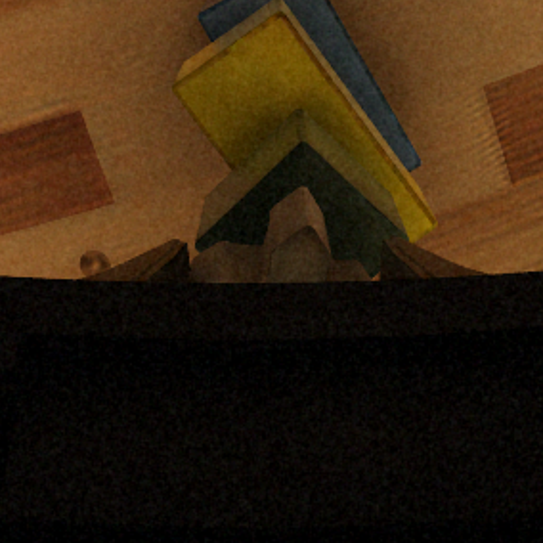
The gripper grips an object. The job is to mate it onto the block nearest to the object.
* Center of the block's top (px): x=303, y=246
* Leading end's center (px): x=284, y=274
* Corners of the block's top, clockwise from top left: x=191, y=248, x=303, y=140, x=414, y=242, x=302, y=345
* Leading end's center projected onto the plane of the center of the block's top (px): x=283, y=260

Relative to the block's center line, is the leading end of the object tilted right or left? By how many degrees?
0°

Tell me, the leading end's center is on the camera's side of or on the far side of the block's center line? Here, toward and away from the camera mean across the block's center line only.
Far side

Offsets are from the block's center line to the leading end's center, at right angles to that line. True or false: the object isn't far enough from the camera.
False

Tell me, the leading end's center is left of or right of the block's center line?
Left

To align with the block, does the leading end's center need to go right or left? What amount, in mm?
3.8 mm right

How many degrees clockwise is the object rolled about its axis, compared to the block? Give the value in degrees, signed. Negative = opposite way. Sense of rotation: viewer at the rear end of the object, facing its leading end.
10

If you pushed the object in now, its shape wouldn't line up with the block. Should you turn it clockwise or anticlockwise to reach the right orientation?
Turn it anticlockwise.
